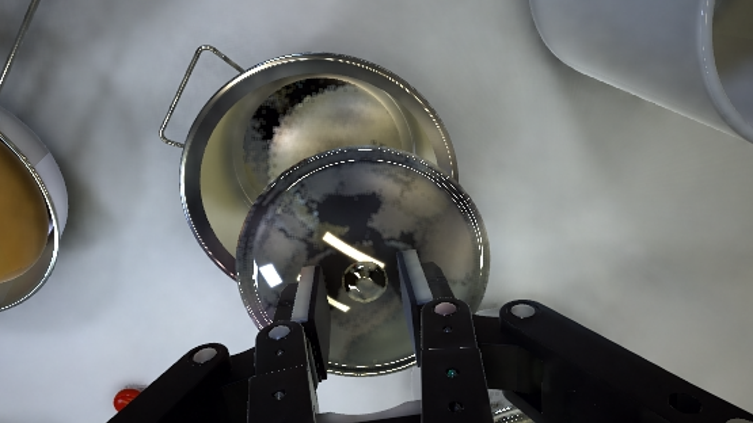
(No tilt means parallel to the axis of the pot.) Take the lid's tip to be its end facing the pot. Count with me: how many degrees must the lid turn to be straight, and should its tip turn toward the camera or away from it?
8 degrees, toward the camera.
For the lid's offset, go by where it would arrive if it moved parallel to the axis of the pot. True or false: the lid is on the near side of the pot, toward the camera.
False
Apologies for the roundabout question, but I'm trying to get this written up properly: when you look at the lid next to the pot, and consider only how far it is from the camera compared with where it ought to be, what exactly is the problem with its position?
It's too far from the camera
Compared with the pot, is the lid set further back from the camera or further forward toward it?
Further back
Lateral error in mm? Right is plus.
14.0 mm
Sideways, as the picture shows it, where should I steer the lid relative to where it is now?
Further left
